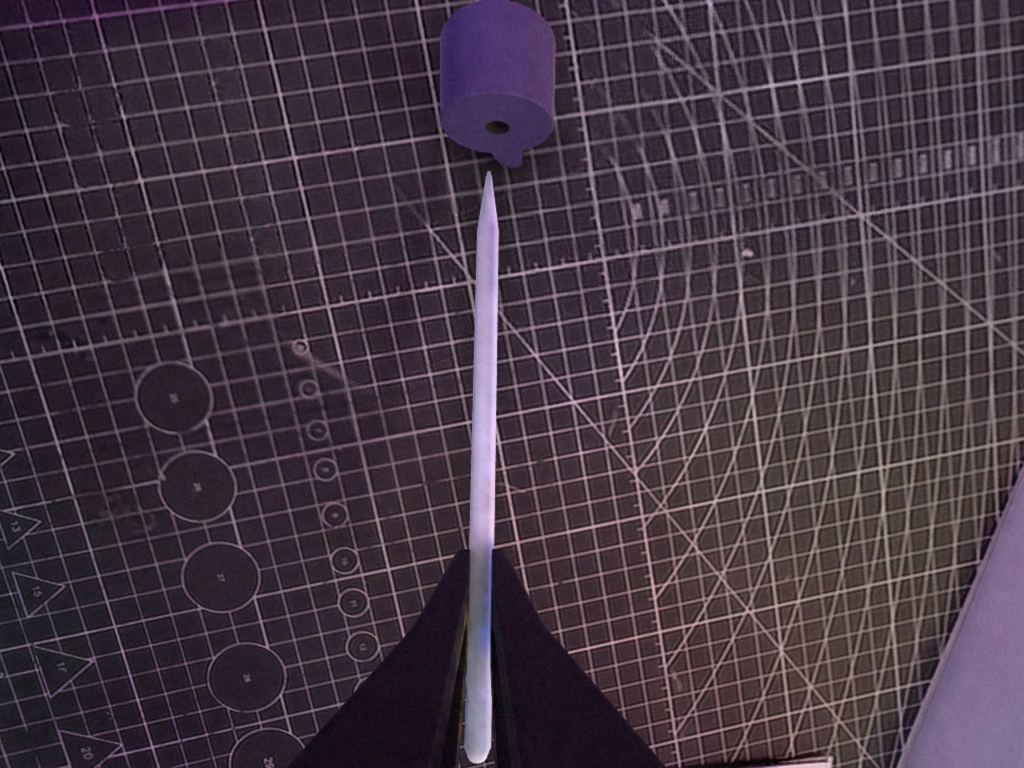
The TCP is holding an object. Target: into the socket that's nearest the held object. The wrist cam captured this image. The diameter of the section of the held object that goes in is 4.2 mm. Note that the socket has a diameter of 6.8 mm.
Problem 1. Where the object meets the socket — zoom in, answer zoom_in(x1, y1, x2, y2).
zoom_in(440, 60, 630, 250)
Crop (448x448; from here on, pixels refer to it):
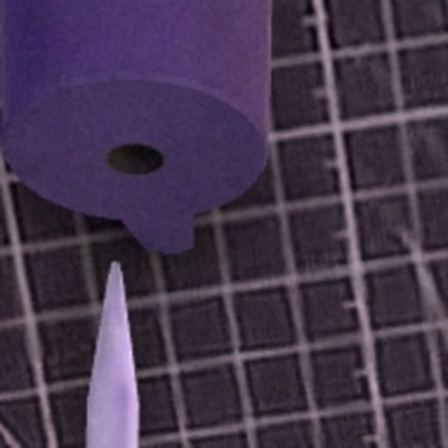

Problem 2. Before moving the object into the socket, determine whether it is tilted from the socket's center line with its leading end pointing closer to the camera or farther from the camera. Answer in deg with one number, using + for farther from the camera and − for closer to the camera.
14.3

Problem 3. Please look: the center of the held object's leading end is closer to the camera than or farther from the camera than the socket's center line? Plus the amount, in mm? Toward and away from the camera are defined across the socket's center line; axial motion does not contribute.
4 mm farther

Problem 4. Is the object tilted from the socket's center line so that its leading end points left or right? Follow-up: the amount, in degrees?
0.5 deg right

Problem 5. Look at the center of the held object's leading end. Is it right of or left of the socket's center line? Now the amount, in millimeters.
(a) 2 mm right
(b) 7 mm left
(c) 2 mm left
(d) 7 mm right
c

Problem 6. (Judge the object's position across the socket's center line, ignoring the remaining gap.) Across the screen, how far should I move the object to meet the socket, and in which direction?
2 mm to the right
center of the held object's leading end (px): (115, 264)
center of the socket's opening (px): (135, 159)
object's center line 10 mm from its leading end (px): (114, 337)
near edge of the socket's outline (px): (136, 144)
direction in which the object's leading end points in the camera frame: [0.01, -0.99, 0.15]
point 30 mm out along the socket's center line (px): (133, 417)
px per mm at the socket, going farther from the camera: 4.4
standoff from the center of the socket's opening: 10 mm
